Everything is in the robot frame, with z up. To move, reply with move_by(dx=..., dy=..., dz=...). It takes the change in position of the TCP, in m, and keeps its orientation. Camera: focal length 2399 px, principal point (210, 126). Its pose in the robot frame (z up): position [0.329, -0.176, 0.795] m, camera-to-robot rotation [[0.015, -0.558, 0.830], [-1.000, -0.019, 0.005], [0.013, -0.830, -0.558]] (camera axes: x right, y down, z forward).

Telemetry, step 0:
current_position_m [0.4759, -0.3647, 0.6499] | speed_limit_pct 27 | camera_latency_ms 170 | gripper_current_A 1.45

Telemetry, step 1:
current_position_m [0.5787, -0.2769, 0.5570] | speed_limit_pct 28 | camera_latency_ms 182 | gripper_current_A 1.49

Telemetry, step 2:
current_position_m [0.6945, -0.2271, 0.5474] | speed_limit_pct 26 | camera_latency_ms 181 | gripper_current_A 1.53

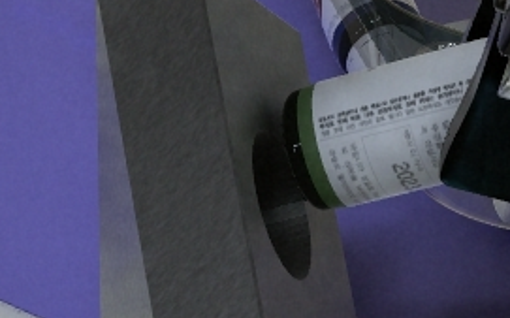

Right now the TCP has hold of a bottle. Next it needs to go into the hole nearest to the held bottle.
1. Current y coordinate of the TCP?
-0.2271
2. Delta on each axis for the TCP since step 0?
[0.2186, 0.1376, -0.1025]
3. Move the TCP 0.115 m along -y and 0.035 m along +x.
move_by(dx=0.0350, dy=-0.1150, dz=0.0000)
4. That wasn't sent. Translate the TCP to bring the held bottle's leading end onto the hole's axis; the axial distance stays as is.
move_by(dx=-0.0165, dy=0.0019, dz=0.0004)
